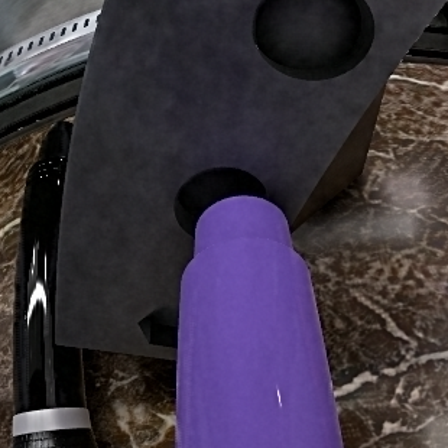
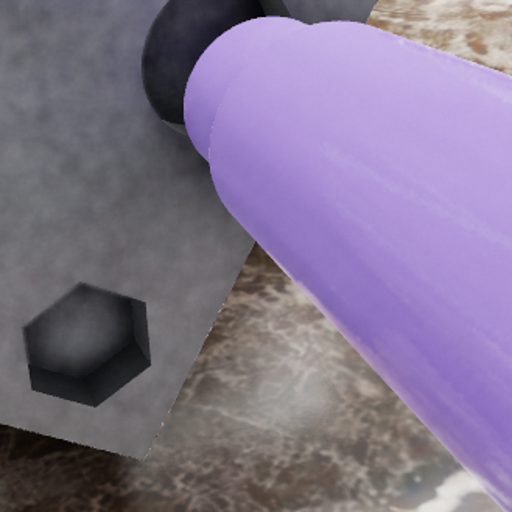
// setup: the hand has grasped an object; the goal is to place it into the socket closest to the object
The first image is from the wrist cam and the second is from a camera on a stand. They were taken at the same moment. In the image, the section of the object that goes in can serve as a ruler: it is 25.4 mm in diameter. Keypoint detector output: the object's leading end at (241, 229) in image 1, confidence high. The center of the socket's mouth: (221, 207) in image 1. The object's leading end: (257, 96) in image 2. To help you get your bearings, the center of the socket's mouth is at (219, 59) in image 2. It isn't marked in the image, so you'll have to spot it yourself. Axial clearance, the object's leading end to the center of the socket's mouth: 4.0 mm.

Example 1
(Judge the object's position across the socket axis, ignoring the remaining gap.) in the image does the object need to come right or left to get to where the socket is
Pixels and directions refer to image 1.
left
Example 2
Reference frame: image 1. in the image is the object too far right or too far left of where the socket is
too far right
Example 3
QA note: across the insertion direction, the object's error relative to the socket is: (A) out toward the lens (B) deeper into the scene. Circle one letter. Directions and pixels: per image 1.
B
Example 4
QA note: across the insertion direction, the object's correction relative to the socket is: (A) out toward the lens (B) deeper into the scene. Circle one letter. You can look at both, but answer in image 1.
A
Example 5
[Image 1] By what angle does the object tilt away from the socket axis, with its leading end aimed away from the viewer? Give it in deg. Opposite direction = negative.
-4
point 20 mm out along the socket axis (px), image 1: (223, 252)
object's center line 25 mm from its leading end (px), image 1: (246, 297)
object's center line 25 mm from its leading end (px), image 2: (331, 145)
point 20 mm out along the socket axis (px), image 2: (272, 82)
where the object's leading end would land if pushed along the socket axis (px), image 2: (247, 91)
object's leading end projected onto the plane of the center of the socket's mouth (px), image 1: (241, 221)
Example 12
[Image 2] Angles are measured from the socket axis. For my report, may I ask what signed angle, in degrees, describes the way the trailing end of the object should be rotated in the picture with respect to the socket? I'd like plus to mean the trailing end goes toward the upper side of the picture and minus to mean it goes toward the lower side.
+4°
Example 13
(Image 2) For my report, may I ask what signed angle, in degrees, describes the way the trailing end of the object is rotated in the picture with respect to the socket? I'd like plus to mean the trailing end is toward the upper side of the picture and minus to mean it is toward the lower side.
-4°
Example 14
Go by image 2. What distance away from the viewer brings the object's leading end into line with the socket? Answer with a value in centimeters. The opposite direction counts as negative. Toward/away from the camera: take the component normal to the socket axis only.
-0.69
